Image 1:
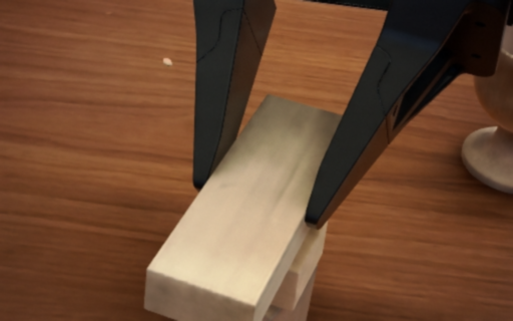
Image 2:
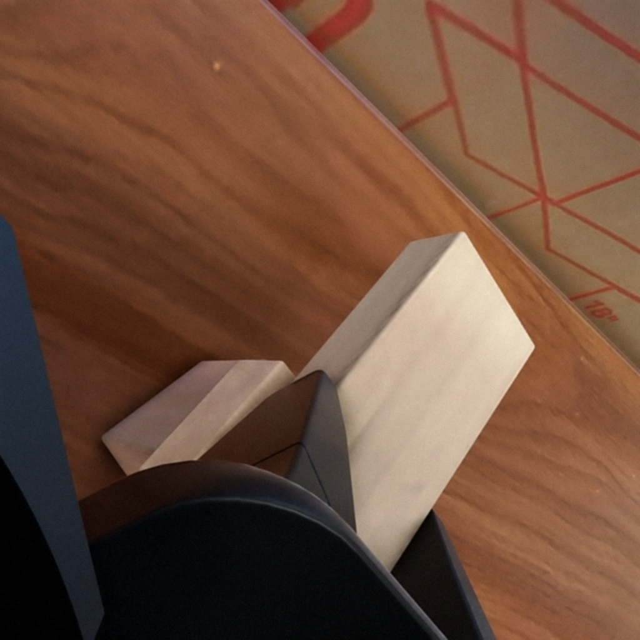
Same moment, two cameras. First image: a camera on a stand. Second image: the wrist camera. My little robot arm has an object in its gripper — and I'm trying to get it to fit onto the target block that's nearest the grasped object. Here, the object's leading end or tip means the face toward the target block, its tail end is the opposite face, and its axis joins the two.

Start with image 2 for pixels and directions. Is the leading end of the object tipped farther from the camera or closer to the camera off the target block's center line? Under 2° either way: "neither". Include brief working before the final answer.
If it were straight, the object would be seen about 37° from end-on
It's seen about 37° from end-on
Its tail end leans 37 - 37 = 0°
=> neither
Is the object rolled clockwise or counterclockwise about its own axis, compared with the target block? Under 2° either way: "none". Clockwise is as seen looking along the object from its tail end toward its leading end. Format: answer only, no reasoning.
none
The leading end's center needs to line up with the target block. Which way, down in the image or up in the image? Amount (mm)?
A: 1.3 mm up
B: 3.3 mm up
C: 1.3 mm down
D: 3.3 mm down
D
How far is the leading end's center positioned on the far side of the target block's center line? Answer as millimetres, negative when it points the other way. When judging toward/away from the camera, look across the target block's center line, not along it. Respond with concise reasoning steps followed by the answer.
Image 2: leading end at [318, 464], target block at [281, 475]
Image 1: leading end at [256, 225], target block at [267, 227]
Let g be the gap along the axis, d the offset away from image 2's camera, and s the offset downward in image 2
s ≈ -3.3 mm
In image 2 it looks 5.8 mm out along the axis: 0.56 g + 0.83 d + 0.02 s = 5.8
In image 1 it looks 0.3 mm out along the axis: 0.77 g - 0.17 d + 0.62 s = 0.3
Solving: g = 4.0 mm, d = 4.4 mm
=> +4.4
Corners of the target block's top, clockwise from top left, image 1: [239, 185], [331, 215], [298, 274], [201, 241]
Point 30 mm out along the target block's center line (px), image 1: [280, 144]
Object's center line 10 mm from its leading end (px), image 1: [260, 197]
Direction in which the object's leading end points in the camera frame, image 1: [-0.11, 0.79, 0.60]
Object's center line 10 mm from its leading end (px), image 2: [354, 471]
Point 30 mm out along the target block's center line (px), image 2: [396, 504]
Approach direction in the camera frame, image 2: [-0.58, 0.04, 0.81]
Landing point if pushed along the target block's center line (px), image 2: [305, 461]
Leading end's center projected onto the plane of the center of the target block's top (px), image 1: [254, 235]
